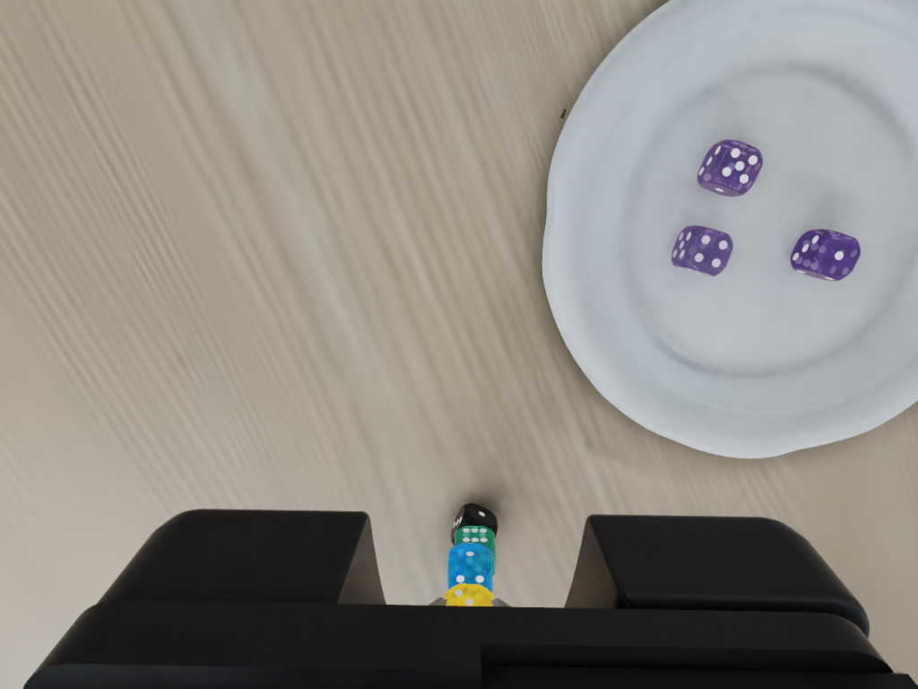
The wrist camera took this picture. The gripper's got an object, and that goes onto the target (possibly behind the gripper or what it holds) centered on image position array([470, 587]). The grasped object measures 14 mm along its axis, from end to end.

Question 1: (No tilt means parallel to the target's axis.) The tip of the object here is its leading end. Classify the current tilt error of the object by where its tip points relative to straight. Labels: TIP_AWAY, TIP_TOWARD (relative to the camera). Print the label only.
TIP_TOWARD
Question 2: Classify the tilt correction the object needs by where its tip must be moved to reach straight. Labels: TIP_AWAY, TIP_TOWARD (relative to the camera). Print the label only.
TIP_AWAY
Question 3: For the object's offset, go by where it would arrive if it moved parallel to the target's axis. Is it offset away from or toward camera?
Toward
